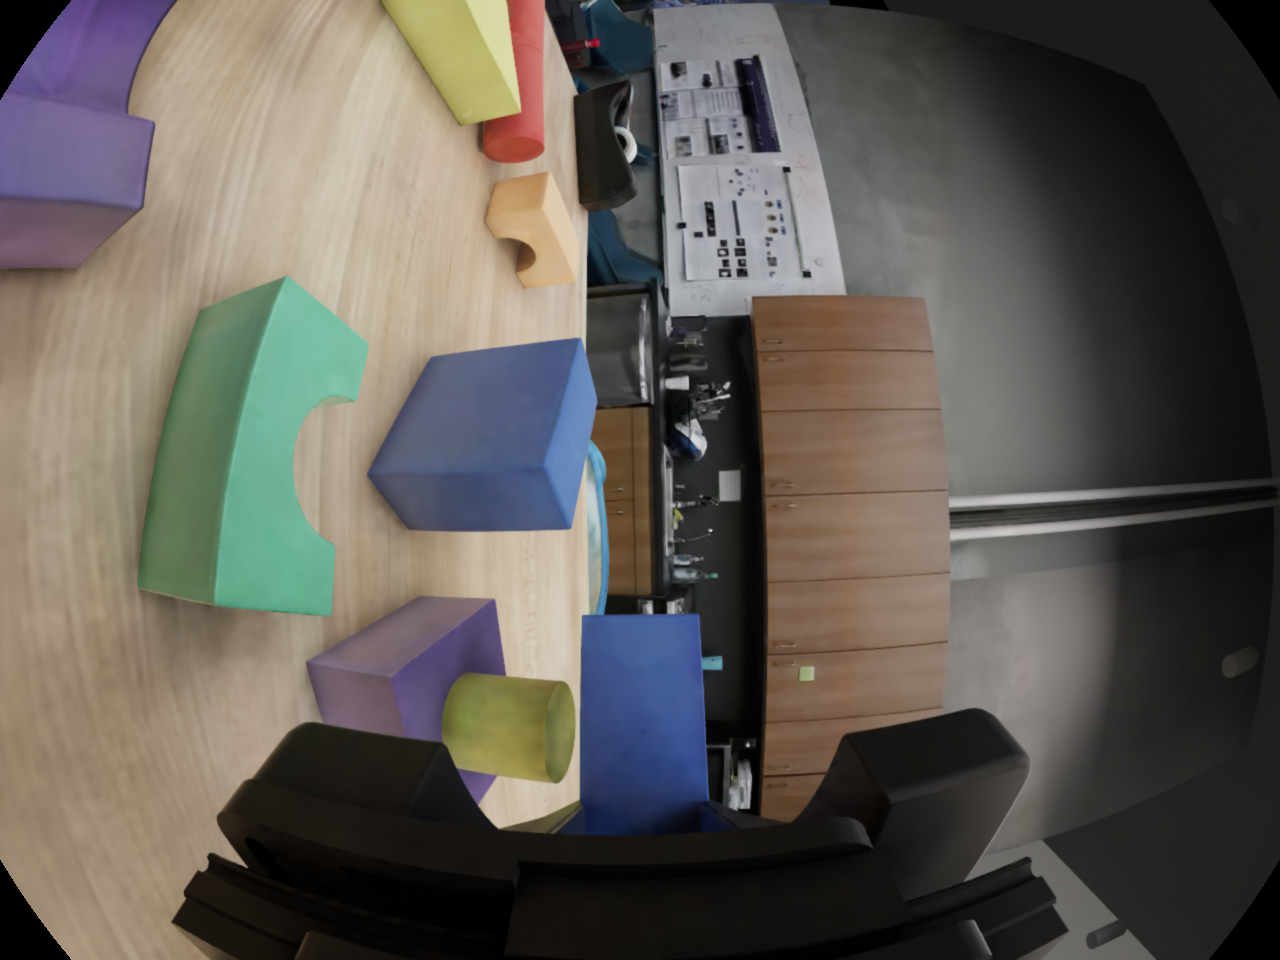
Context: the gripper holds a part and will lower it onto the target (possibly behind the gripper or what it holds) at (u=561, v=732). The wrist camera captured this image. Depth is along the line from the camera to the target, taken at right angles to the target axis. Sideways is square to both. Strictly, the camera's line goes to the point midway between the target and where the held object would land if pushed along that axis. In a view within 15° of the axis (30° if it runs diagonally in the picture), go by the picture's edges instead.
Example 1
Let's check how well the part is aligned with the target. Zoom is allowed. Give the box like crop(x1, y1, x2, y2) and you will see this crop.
crop(430, 580, 760, 910)
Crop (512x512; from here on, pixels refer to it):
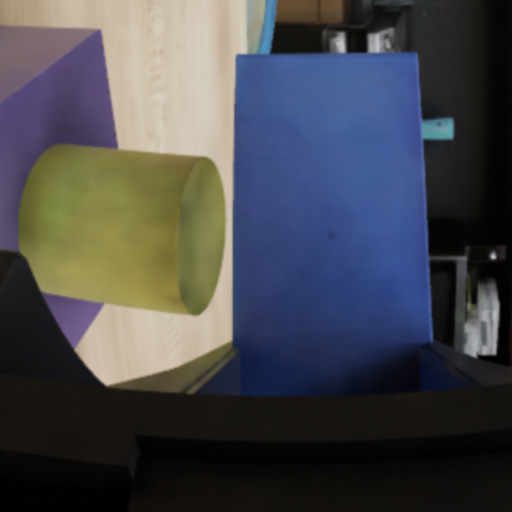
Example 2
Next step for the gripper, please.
Tilt the part's back end 3° down in the image and 9° towards the camera, pivoting on its leading end. Shift the part 2.1 mm up in the image and 3.2 mm towards the camera. Then guide it straight on.
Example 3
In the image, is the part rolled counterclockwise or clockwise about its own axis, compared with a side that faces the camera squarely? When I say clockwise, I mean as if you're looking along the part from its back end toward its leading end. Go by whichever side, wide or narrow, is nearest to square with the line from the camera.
clockwise
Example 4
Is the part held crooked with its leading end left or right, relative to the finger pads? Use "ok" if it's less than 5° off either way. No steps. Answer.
left
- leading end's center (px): (249, 248)
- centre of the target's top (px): (204, 236)
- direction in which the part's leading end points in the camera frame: [-1.00, 0.01, -0.01]
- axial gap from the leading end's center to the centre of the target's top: 10.2 mm
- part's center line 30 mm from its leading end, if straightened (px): (379, 254)
